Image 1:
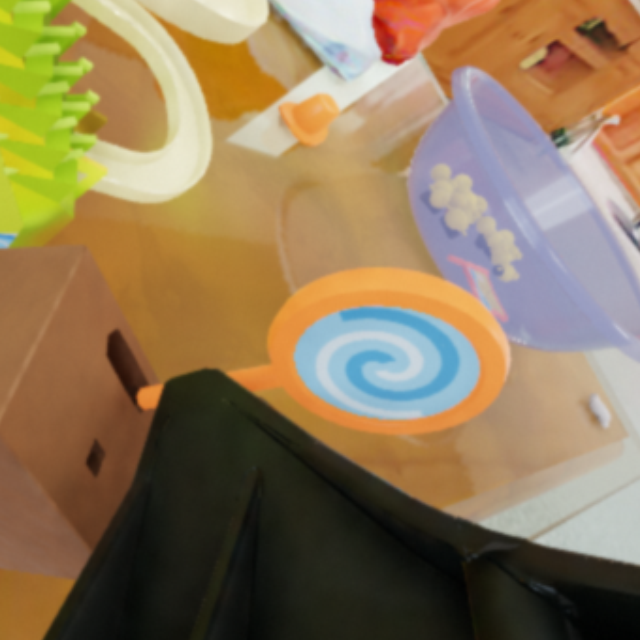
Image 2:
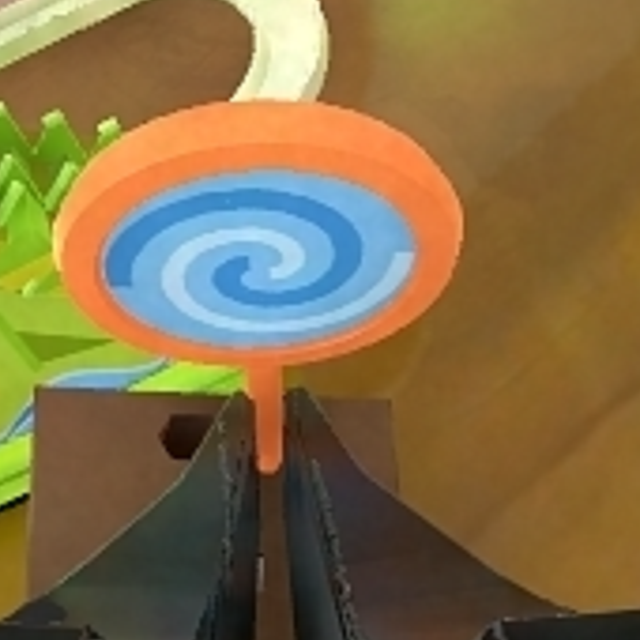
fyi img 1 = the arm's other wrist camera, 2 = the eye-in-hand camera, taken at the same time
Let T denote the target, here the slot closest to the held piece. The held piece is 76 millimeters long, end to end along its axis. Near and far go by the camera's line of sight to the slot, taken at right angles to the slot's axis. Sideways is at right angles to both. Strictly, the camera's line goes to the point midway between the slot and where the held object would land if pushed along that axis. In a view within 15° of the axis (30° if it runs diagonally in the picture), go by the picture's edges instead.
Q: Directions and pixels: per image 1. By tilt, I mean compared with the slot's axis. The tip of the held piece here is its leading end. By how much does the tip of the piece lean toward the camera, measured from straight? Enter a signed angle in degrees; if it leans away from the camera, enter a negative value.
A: -7°
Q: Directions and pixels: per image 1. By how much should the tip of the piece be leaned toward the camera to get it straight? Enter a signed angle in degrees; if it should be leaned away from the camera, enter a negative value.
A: 7°
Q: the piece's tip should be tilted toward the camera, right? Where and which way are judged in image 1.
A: yes
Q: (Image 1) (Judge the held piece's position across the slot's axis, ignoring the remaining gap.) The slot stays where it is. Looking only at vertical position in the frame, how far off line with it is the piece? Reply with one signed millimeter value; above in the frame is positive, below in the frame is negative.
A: -5.6 mm
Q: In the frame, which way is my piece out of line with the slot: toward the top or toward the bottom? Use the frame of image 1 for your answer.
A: bottom
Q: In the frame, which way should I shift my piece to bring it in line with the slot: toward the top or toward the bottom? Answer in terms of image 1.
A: top
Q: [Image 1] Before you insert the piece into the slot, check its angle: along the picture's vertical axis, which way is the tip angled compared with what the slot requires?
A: Down
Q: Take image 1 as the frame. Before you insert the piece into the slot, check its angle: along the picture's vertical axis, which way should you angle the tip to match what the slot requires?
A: Up
